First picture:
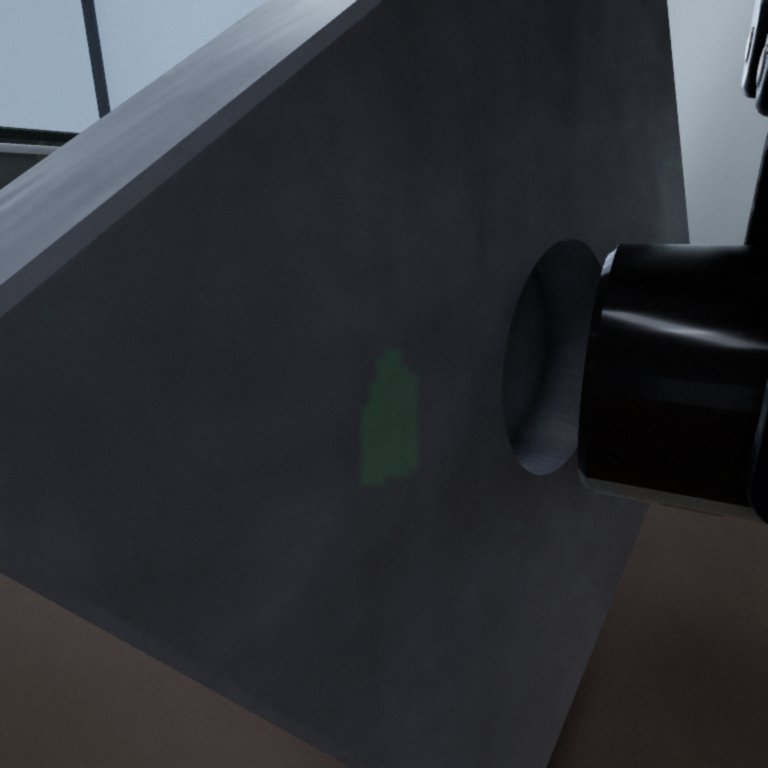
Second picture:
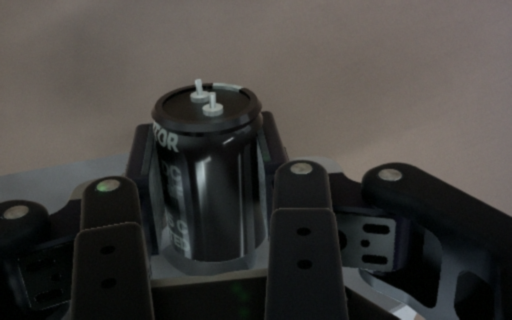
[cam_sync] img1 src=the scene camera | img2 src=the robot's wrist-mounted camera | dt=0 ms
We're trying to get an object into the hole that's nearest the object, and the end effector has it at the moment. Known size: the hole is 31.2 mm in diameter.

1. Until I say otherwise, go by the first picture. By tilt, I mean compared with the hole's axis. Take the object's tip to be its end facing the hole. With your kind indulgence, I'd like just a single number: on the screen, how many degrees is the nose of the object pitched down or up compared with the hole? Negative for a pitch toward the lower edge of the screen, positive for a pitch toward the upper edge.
-2°
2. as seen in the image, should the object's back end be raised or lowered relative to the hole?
it should be lowered.
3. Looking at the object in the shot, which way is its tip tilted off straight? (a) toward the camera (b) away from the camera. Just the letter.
a
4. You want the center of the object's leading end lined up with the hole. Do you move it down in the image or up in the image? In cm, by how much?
up, 0.05 cm
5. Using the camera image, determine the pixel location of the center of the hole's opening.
(563,359)
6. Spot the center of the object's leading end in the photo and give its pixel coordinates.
(598,368)
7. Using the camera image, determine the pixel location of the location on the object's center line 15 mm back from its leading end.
(738,382)
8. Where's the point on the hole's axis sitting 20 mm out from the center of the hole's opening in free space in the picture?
(736,381)
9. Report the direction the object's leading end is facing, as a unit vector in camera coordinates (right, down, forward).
[-0.89, -0.12, 0.44]
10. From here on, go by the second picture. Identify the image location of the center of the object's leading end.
(218,233)
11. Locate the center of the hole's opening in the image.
(209,246)
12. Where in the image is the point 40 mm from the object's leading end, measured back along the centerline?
(207,115)
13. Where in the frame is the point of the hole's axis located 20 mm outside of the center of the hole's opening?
(221,194)
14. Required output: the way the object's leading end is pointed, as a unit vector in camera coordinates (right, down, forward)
[0.04, 0.87, 0.49]
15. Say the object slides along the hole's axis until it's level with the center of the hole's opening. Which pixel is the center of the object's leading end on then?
(215,246)
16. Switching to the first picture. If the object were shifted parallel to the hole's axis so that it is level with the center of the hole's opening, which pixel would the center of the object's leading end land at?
(557,362)
